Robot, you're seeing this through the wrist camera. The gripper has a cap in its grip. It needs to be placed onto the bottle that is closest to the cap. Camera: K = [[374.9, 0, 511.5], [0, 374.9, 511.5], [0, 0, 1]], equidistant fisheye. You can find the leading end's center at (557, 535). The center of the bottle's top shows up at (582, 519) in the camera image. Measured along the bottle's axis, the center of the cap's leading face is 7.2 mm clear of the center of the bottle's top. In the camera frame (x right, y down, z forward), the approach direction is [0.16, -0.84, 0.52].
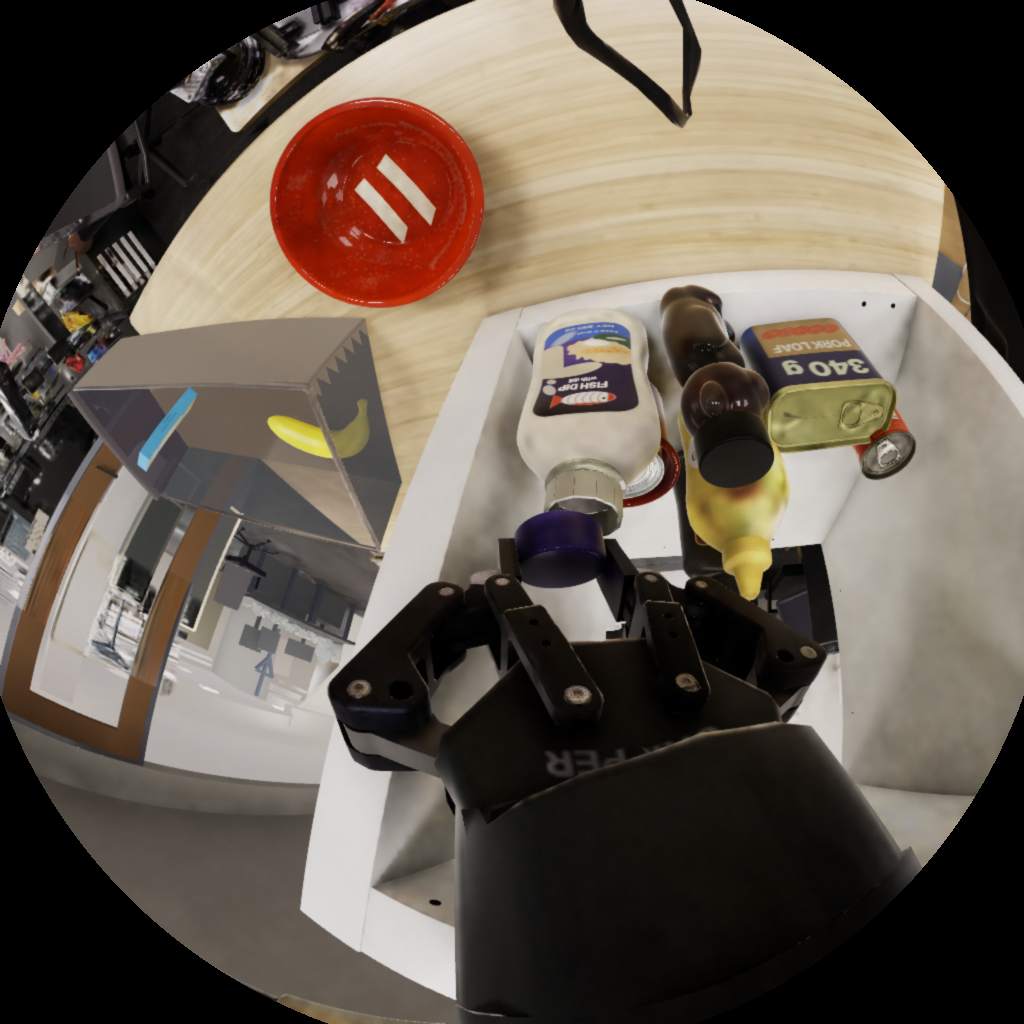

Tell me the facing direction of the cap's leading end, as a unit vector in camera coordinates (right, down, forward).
[-0.03, -0.83, 0.56]
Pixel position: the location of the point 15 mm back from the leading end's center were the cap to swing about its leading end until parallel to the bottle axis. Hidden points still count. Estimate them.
(553, 565)
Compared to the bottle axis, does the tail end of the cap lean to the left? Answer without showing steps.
No
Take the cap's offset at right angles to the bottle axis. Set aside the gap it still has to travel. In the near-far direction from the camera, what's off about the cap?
It's too far from the camera.
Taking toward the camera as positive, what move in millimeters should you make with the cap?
4.3 mm
